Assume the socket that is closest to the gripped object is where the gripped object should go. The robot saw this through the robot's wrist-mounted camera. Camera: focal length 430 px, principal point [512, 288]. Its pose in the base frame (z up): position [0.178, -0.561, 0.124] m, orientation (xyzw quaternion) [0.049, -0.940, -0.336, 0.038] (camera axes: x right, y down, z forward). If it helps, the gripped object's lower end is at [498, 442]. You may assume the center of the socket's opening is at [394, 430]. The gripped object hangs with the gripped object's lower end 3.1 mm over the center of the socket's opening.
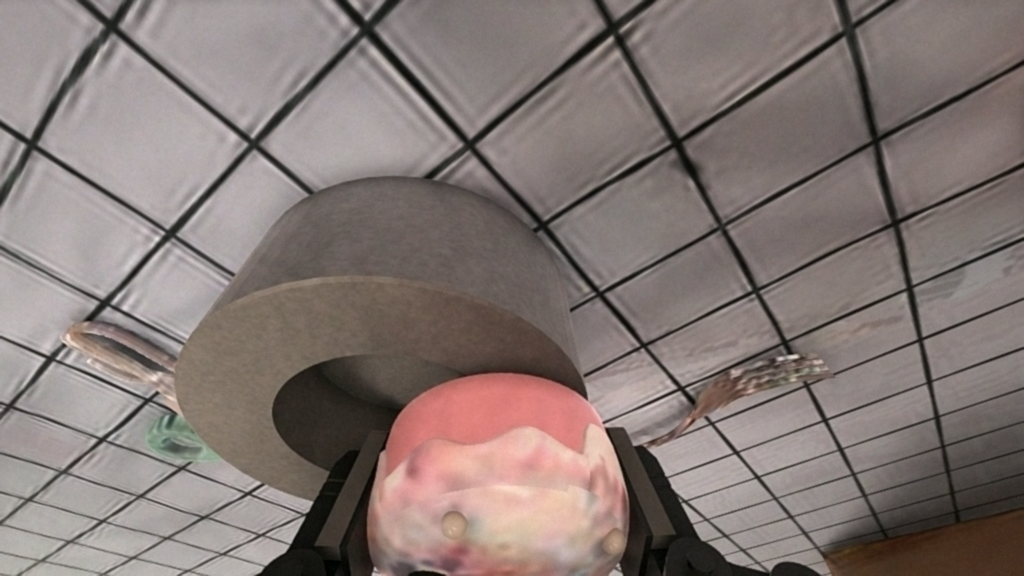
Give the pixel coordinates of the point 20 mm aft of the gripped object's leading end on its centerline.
[499, 507]

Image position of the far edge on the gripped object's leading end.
[487, 498]

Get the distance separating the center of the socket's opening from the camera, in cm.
14.1 cm

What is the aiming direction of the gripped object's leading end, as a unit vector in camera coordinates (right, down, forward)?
[-0.04, -0.57, 0.82]

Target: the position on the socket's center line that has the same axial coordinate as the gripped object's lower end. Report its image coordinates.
[392, 439]

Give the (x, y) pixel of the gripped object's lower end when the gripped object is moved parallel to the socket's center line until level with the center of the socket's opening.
[497, 433]

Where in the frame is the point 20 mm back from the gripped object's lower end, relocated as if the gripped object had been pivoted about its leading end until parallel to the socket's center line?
[499, 510]

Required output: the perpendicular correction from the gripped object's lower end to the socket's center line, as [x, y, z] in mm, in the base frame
[31.4, 0.3, 0.0]

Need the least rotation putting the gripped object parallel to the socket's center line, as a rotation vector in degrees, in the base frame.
[-5, 0, 0]

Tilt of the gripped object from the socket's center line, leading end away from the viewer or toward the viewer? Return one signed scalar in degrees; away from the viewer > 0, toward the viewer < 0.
5

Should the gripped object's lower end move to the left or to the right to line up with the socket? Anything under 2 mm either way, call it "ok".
left

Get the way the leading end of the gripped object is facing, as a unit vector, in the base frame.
[0.00, 0.08, -1.00]
